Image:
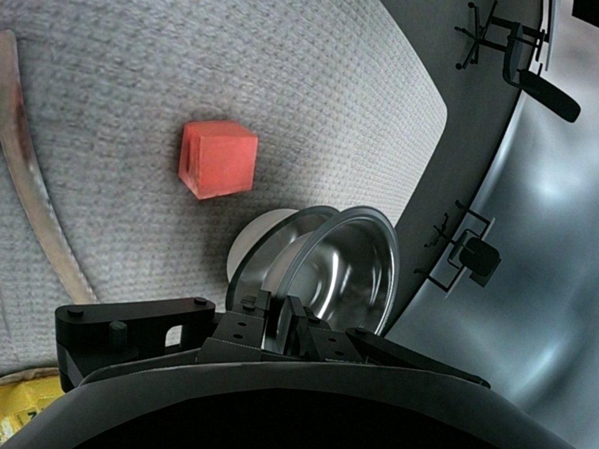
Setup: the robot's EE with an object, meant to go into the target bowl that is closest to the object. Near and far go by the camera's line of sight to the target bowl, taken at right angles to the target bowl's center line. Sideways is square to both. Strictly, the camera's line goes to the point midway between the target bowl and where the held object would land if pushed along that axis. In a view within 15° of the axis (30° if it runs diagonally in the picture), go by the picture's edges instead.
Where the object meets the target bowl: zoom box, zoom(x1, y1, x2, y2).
zoom(100, 80, 420, 400)
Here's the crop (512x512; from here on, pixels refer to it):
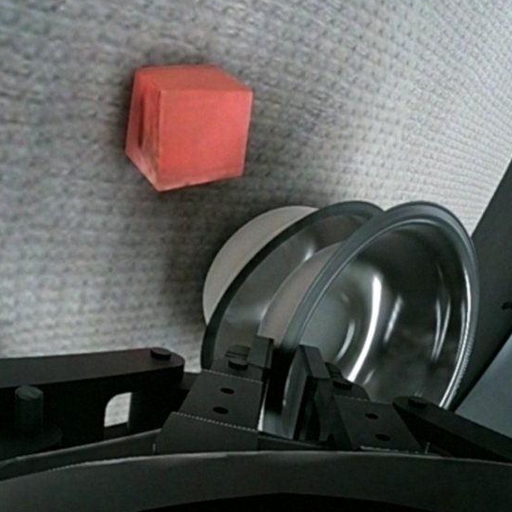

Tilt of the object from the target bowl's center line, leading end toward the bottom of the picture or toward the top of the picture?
down

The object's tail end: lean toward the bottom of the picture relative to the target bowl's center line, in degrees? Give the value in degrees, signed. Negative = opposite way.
-14

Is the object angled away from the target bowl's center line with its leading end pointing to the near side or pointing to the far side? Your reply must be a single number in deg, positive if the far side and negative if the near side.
+16

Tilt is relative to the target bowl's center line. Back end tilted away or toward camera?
toward

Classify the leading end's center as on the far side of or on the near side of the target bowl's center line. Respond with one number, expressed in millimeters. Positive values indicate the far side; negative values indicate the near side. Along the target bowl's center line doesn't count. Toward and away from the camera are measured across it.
-25.3

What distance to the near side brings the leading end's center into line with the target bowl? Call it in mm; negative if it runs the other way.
-25.3
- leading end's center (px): [321, 332]
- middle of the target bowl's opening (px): [308, 310]
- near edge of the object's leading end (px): [275, 297]
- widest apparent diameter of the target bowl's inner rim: 220 px
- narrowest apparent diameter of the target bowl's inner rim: 110 px
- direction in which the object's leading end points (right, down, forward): [-0.68, -0.18, 0.71]
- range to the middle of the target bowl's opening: 24.3 cm
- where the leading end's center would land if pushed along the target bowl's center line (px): [285, 298]
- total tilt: 21°
